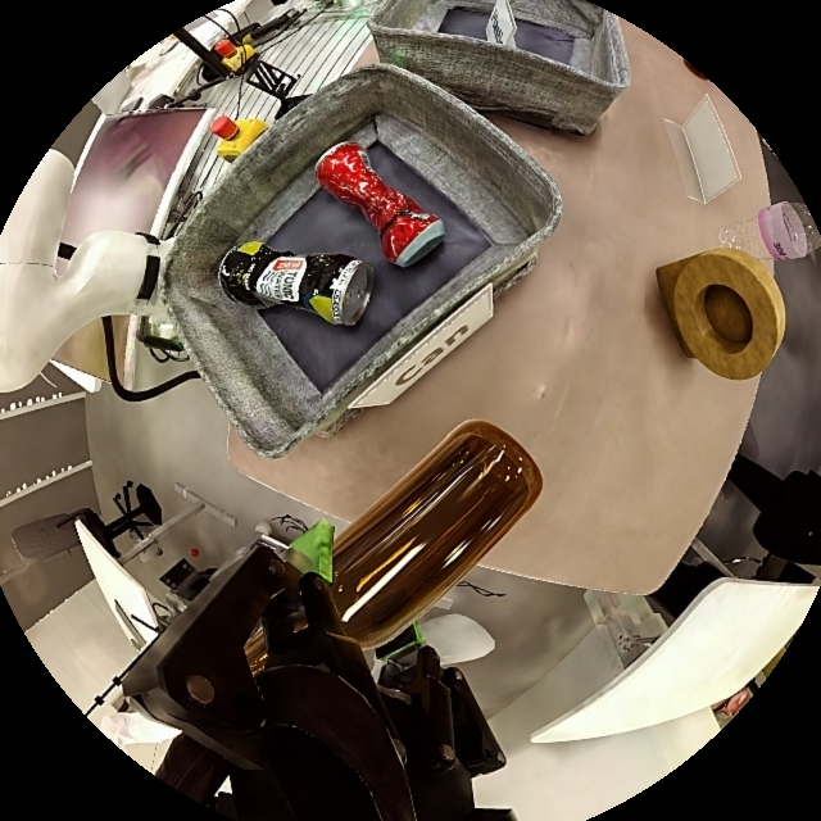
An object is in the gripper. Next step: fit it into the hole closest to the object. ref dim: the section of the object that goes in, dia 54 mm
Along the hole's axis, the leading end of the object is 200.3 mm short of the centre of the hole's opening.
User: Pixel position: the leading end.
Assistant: (506, 454)
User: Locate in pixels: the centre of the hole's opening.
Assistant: (722, 319)
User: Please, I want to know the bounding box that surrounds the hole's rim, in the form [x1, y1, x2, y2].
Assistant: [694, 284, 752, 353]
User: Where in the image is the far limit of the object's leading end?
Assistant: (495, 464)
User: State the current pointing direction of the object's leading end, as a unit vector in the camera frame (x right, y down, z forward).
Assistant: [0.73, -0.64, 0.22]
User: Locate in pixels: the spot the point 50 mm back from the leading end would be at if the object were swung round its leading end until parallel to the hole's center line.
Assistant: (416, 503)
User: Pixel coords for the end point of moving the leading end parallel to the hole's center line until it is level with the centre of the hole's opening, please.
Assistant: (707, 314)
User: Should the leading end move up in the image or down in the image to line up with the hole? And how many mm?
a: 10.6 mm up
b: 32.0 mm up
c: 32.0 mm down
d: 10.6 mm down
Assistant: d
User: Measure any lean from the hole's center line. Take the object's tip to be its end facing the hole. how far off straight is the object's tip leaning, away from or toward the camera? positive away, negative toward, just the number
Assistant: +8°
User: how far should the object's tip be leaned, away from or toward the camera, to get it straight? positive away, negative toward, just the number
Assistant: -8°
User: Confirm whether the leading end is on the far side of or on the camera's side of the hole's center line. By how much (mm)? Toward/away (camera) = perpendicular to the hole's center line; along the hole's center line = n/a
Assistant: Far side, 10.0 mm
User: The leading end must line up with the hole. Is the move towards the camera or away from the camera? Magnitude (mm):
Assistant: Towards, 10.0 mm
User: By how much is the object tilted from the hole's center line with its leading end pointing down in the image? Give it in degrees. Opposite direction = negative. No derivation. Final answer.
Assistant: -16
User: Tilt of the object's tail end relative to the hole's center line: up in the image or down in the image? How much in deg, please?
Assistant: Down, 16°
